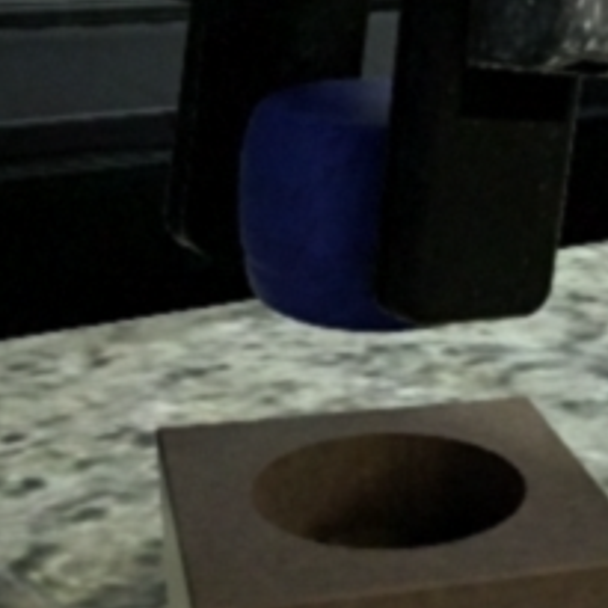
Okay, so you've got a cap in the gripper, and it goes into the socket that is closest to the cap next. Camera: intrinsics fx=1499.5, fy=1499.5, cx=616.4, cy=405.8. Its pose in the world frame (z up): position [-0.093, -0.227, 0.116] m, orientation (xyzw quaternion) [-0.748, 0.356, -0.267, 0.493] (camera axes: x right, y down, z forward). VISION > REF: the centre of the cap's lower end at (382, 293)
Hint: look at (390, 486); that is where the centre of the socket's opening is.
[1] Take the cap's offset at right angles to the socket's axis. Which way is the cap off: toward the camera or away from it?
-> Away from the camera, 7 mm.
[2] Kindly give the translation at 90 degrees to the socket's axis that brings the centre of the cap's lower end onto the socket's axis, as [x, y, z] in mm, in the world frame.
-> [-4.6, -5.8, 0.0]
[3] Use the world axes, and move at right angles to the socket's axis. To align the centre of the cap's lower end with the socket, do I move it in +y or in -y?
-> -y
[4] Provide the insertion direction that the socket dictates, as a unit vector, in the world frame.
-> [0.00, 0.00, -1.00]
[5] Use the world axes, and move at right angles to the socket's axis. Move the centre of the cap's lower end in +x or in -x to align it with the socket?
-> -x
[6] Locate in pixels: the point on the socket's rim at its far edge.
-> (389, 433)
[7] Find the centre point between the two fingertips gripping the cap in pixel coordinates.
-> (351, 271)
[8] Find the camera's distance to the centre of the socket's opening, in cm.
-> 18.0 cm
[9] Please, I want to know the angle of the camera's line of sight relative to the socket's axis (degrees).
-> 65
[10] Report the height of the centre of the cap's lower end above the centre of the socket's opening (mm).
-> 22
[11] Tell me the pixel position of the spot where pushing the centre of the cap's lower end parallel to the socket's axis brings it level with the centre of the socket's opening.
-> (383, 461)
